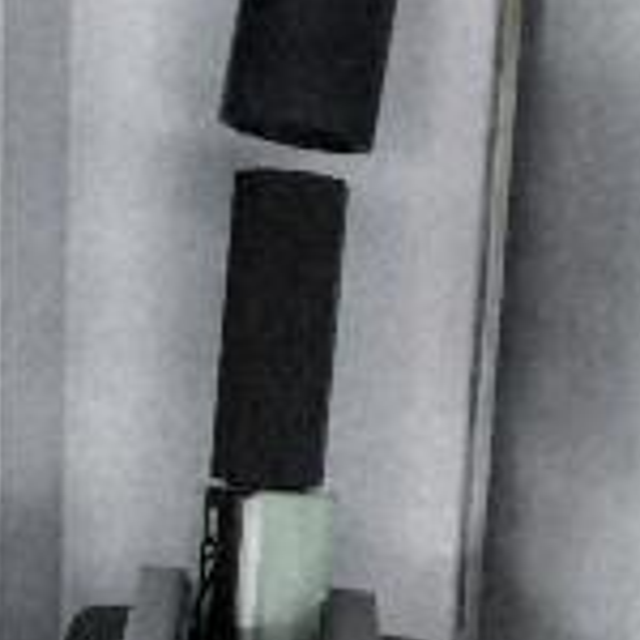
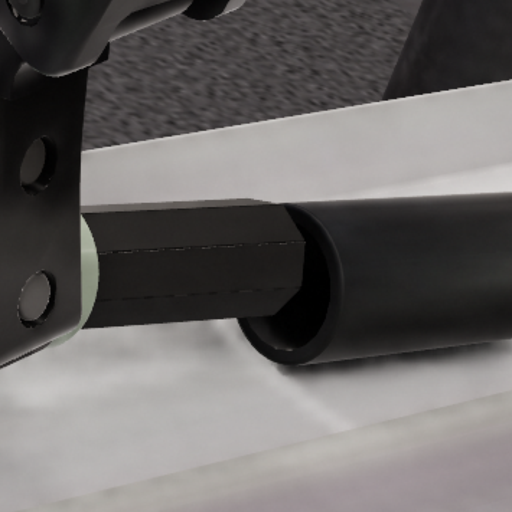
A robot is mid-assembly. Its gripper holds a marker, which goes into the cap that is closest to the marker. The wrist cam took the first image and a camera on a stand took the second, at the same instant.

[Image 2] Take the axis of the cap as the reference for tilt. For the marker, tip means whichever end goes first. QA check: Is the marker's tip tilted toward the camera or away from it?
The tip is tilted 5.8° away from the camera.
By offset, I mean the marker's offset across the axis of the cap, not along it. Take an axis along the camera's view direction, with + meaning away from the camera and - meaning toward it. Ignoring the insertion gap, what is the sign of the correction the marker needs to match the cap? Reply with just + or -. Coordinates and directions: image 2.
+
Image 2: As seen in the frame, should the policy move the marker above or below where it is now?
Below
